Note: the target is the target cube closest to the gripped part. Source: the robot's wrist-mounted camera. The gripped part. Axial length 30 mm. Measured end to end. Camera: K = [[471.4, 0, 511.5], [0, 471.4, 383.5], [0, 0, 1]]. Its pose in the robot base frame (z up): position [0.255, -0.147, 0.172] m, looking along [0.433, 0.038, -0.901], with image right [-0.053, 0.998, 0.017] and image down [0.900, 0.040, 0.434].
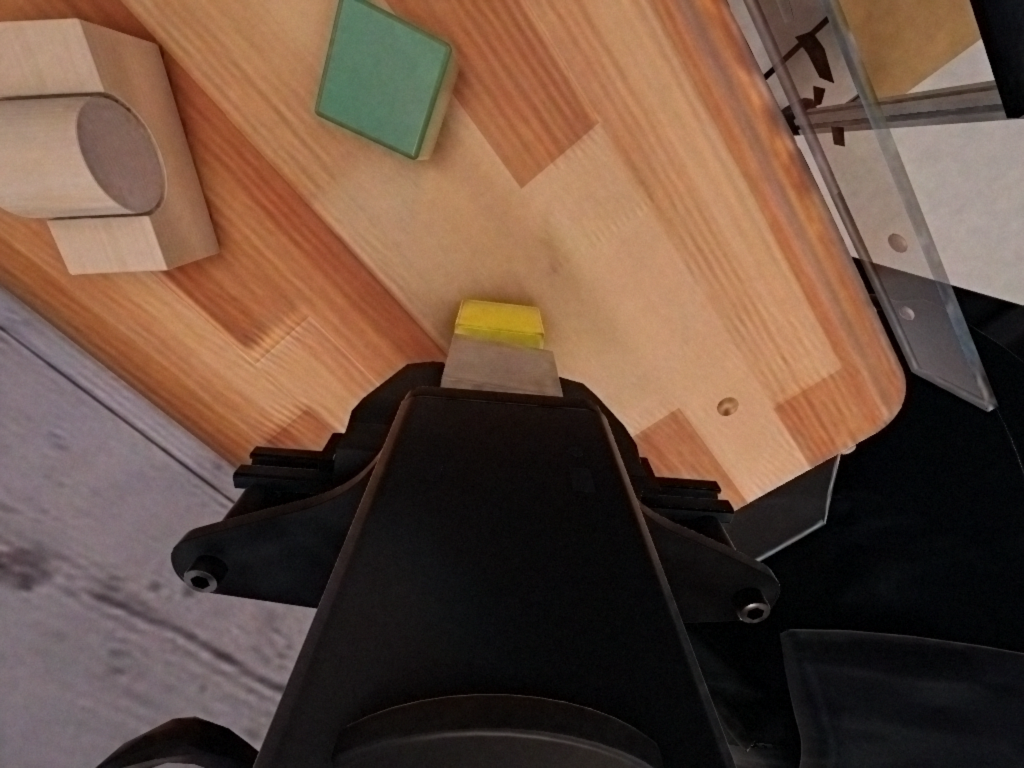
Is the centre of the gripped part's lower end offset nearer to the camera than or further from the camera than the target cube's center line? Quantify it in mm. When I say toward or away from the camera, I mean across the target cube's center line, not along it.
Nearer, 0.4 mm
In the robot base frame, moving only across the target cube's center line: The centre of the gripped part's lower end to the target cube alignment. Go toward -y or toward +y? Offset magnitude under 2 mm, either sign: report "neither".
neither
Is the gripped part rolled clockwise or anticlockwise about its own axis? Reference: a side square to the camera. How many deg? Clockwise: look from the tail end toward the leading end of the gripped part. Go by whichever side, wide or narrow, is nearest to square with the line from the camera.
Clockwise, 8 degrees
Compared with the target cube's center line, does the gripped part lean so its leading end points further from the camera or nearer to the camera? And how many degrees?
Nearer, 1 degree
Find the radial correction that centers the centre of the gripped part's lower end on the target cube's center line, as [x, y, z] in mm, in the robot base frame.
[0.4, 0.0, 0.0]
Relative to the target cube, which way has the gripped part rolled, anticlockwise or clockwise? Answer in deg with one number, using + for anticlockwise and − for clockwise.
-5
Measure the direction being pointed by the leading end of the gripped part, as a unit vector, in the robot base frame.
[-0.02, 0.00, -1.00]
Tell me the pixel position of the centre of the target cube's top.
(495, 369)
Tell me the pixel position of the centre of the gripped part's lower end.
(495, 384)
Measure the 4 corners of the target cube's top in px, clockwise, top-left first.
(454, 323), (545, 333), (533, 411), (448, 403)
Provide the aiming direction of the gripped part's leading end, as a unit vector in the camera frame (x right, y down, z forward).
[-0.01, -0.46, 0.89]
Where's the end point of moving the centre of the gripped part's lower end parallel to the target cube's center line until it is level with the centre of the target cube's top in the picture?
(495, 368)
